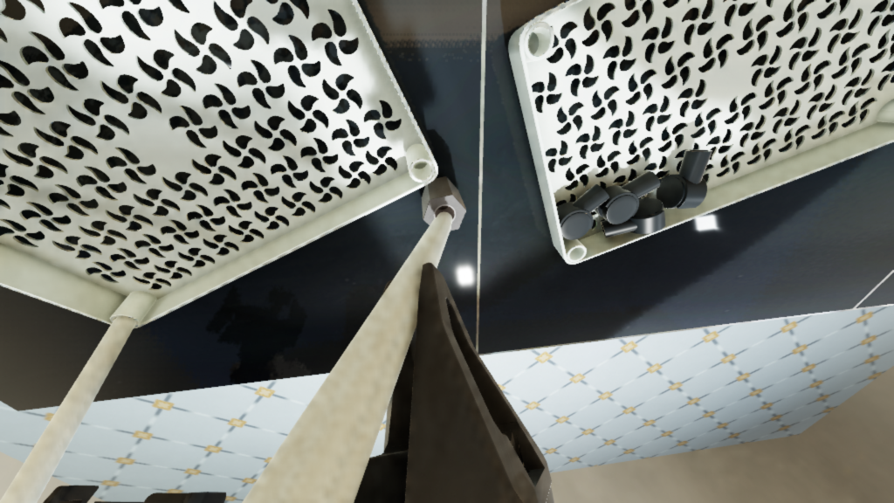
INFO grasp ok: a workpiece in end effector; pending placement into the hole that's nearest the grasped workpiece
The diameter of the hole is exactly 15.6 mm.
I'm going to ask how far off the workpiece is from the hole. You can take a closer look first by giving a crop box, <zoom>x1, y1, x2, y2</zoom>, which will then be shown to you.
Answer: <zoom>390, 170, 490, 270</zoom>
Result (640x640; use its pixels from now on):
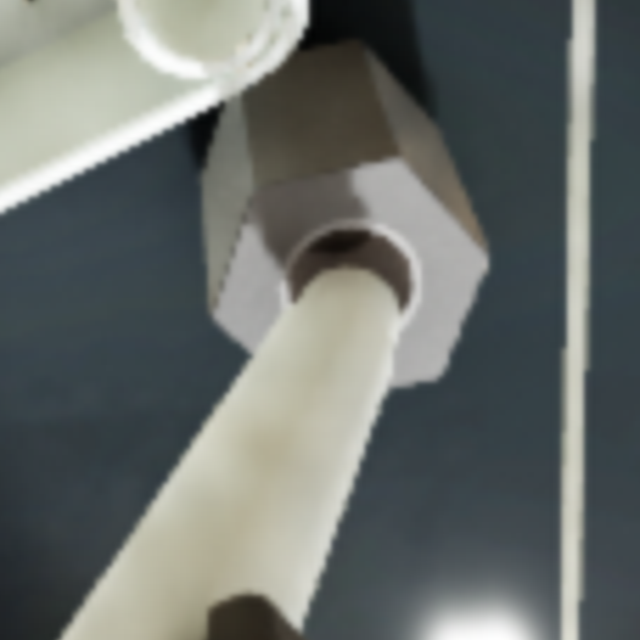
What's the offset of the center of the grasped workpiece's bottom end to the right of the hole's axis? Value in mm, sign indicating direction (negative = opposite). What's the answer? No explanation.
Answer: -1.0
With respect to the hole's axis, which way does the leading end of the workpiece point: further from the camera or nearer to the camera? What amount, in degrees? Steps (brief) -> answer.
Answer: Leading end at [349, 317]
50 mm back along its center line: [285, 444]
If it were straight, that would be at [399, 538]
The difference has a component of 105.5 px nearer to the camera
At about 8.86 px/mm, that's 105.5 / 8.86 = 11.9 mm
Its tail end leans asin(11.9 / 50) = 14° that way, so its leading end points further from the camera
Answer: further, 14°
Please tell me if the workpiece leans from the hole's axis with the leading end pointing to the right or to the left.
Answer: right
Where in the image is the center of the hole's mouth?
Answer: [351, 287]
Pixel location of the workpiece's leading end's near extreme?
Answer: [339, 265]
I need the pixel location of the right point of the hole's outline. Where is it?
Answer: [412, 272]
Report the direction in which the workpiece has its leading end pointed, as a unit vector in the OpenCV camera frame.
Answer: [0.11, -0.35, 0.93]
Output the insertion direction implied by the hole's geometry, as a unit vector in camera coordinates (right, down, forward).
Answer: [-0.11, -0.53, 0.84]
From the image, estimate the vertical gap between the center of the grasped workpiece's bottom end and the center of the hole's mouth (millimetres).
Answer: 4.1 mm
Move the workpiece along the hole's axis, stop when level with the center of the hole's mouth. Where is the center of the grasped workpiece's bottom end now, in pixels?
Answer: [346, 302]
